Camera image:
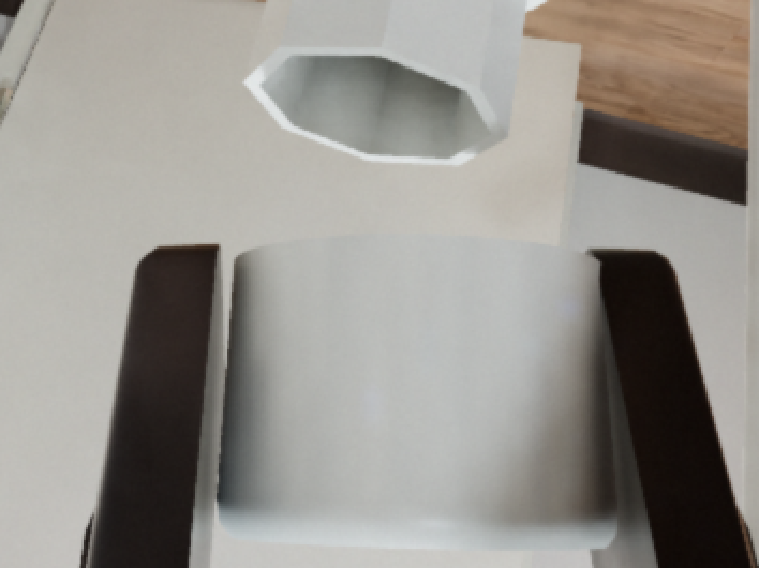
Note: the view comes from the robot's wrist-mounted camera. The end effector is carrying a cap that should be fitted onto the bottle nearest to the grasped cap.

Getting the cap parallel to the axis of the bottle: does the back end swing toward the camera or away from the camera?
toward
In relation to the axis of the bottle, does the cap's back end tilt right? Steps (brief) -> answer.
Leading end at (418, 269)
10 mm back along its center line: (417, 405)
If it were straight, that would be at (393, 399)
The difference has a component of 25.7 px right
At about 13.09 px/mm, that's 25.7 / 13.09 = 2.0 mm
Its back end leans asin(2.0 / 10) = 12° that way, so its leading end points left
Final answer: yes
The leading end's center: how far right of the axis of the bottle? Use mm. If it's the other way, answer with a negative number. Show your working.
Leading end at (418, 269), bottle at (374, 111)
Gap along the axis ≈ 14.2 mm
Pushed straight on, it lands at (447, 110)
Its miss has a component of 71.4 px right
Scale that way ≈ 11.11 px/mm
Offset = 71.4 / 11.11 = 6.4 mm
Final answer: 6.4
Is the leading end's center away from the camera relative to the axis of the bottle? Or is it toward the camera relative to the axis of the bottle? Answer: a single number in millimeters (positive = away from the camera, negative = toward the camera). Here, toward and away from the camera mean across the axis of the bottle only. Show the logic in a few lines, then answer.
Leading end at (418, 269), bottle at (374, 111)
Gap along the axis ≈ 14.2 mm
Pushed straight on, it lands at (447, 110)
Its miss has a component of 16.6 px toward the camera
Scale that way ≈ 4.66 px/mm
Offset = 16.6 / 4.66 = 3.6 mm
Final answer: -3.6
